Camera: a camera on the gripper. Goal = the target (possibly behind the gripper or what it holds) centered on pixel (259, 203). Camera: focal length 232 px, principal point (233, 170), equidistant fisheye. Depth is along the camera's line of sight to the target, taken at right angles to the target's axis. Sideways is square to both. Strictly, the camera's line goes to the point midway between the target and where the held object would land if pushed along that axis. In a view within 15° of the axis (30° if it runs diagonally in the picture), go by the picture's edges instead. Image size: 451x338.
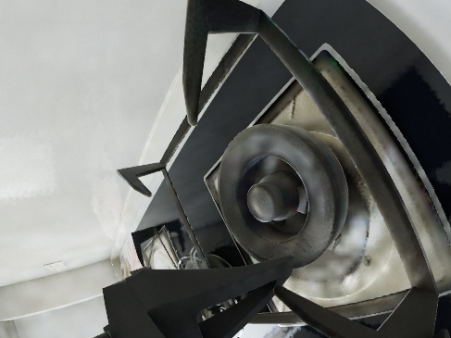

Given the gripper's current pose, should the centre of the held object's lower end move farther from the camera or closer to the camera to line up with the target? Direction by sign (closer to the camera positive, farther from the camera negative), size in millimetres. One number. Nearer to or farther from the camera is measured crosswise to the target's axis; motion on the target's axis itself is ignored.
10.7

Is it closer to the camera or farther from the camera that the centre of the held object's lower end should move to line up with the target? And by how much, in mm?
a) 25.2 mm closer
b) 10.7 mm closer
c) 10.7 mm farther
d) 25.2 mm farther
b

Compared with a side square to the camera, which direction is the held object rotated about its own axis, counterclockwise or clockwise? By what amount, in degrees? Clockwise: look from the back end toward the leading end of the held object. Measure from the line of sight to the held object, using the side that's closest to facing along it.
counterclockwise, 7.2°

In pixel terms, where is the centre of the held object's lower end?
(246, 209)

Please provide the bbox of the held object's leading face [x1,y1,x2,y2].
[159, 7, 440, 322]

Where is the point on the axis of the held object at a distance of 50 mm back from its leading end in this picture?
(195, 229)

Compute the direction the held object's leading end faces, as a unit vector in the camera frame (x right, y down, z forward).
[0.73, -0.17, 0.67]

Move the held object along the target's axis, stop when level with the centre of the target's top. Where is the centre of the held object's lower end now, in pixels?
(251, 207)
